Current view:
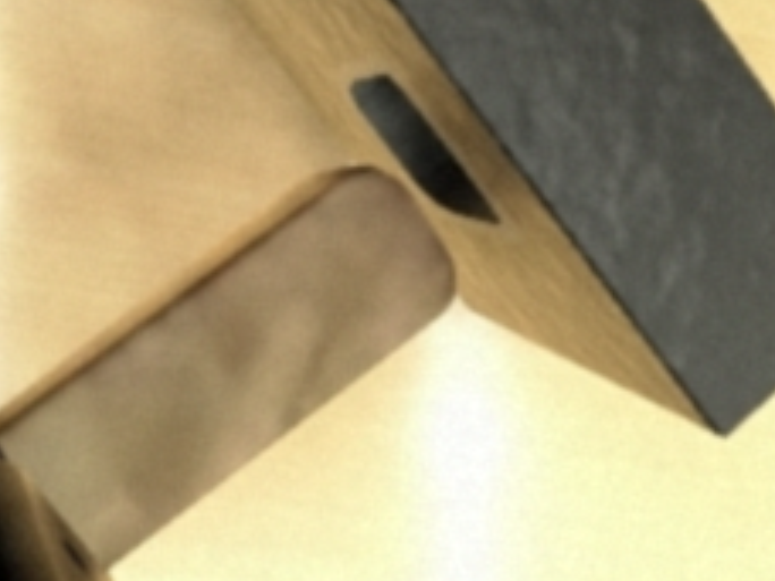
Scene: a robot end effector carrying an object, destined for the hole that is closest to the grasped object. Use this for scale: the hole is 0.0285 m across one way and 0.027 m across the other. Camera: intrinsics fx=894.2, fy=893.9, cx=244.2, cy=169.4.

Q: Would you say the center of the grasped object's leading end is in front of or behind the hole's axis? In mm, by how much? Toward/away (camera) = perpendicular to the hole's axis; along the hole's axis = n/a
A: behind, 5.5 mm

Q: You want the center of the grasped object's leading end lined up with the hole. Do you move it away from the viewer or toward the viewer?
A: toward

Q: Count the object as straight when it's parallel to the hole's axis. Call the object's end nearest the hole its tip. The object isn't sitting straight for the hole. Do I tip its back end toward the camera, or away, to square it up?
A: Away

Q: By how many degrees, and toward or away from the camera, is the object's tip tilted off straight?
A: 14 degrees, away from the camera.

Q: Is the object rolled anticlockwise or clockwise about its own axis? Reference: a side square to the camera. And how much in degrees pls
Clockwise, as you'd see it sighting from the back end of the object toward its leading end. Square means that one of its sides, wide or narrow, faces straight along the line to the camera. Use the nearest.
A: clockwise, 18°

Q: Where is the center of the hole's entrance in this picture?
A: [415, 149]

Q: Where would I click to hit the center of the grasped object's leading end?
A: [390, 217]

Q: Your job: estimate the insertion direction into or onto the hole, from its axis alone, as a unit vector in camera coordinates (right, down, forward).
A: [0.77, -0.63, 0.08]

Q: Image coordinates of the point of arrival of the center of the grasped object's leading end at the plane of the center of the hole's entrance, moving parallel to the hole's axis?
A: [433, 182]

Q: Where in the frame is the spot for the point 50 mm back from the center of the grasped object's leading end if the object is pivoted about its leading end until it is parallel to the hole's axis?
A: [139, 426]

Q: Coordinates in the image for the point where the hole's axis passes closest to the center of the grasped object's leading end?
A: [371, 185]
